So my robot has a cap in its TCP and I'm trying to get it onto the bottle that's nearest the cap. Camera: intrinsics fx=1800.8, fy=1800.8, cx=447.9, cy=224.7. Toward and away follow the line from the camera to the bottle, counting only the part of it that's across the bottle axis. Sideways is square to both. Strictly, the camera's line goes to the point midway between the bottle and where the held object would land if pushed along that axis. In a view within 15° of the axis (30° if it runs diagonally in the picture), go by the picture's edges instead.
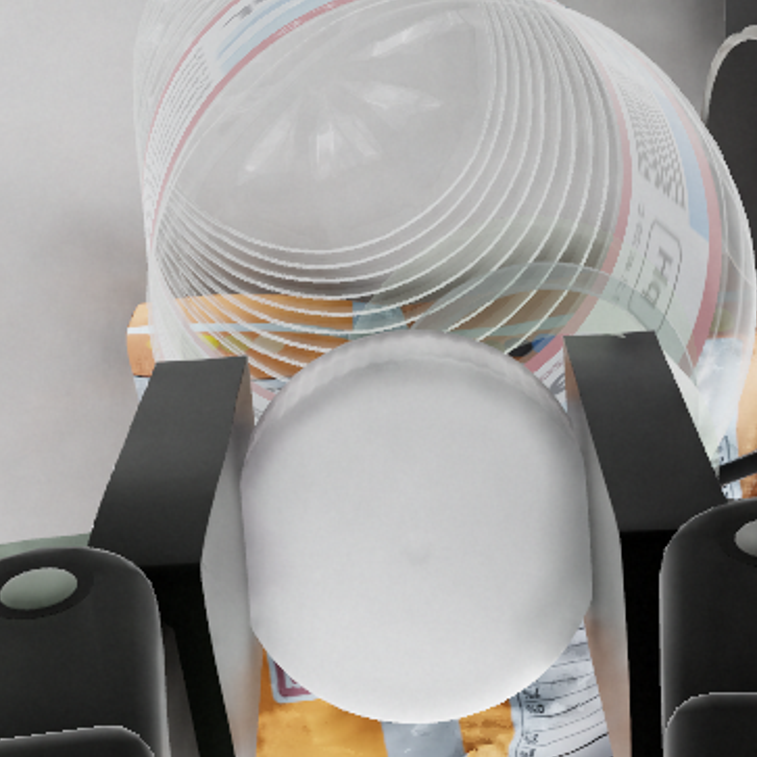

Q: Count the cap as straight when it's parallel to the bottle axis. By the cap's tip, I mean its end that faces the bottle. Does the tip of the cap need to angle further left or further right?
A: Further left
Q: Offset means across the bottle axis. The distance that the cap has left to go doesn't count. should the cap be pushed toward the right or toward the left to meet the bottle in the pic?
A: toward the right
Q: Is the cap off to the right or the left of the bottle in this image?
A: The left
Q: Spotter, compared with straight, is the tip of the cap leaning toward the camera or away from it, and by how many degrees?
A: Away from the camera, 12°
